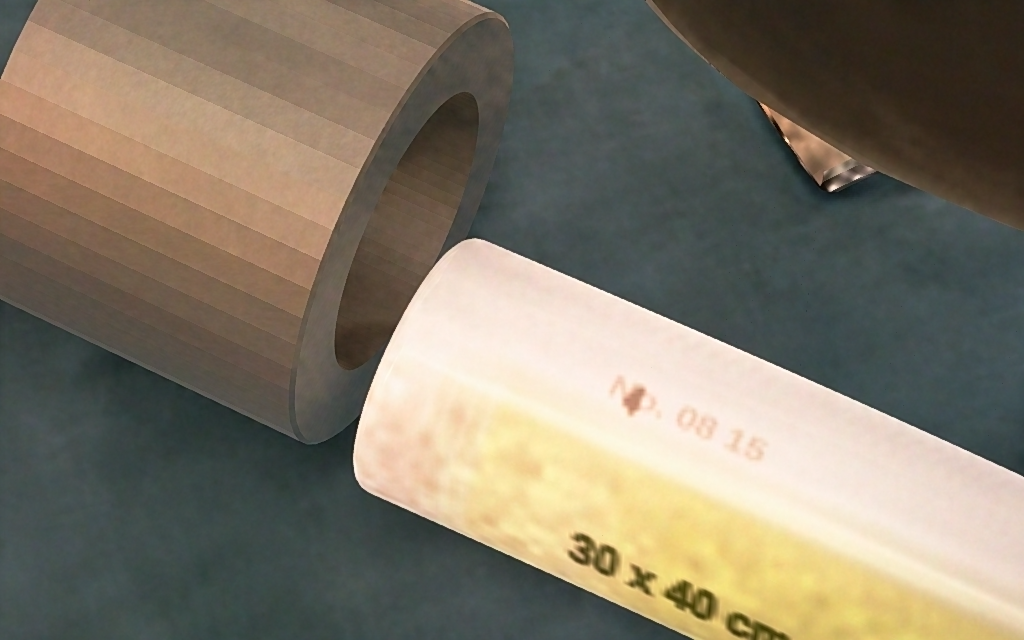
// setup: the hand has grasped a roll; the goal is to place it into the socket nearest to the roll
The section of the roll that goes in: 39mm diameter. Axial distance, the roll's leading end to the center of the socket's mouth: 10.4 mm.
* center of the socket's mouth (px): (408,231)
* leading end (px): (412,359)
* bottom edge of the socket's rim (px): (344,370)
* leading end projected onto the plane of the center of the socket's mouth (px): (346,329)

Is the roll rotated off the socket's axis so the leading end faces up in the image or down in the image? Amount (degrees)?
down, 0.3 degrees

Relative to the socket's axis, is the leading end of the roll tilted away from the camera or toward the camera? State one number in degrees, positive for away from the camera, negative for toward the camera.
-1.0

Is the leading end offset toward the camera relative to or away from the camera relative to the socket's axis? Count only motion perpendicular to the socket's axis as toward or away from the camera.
toward

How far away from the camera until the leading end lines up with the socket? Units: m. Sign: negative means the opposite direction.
0.008
